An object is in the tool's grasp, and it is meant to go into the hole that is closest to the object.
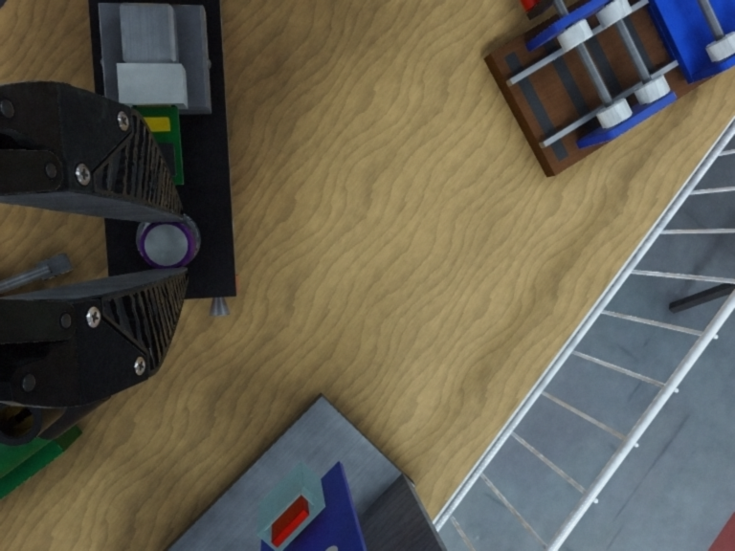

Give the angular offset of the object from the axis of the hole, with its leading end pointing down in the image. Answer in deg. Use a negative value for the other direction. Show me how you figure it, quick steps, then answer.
Leading end at (171, 245)
10 mm back along its center line: (166, 245)
If it were straight, that would be at (166, 245)
The difference has a component of 0.7 px up in the image
At about 2.84 px/mm, that's 0.7 / 2.84 = 0.2 mm
Its rear end leans asin(0.2 / 10) = 1° that way, so its leading end points down in the image
Answer: 1
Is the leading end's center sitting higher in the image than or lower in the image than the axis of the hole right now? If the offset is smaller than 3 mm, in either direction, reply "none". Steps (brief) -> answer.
Leading end at (171, 245), hole at (167, 239)
Gap along the axis ≈ 6.8 mm
Pushed straight in, it lands at (174, 244)
Its miss has a component of 5.5 px down in the image
Scale that way ≈ 2.62 px/mm
Offset = 5.5 / 2.62 = 2.1 mm
Answer: none
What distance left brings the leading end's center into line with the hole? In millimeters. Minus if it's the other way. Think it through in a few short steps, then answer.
Leading end at (171, 245), hole at (167, 239)
Gap along the axis ≈ 6.8 mm
Pushed straight in, it lands at (174, 244)
Its miss has a component of 7.2 px right
Scale that way ≈ 2.73 px/mm
Offset = 7.2 / 2.73 = 2.6 mm
Answer: 2.6
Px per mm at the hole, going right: 2.7
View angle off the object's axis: 10°
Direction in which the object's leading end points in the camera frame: [-0.16, -0.05, 0.99]
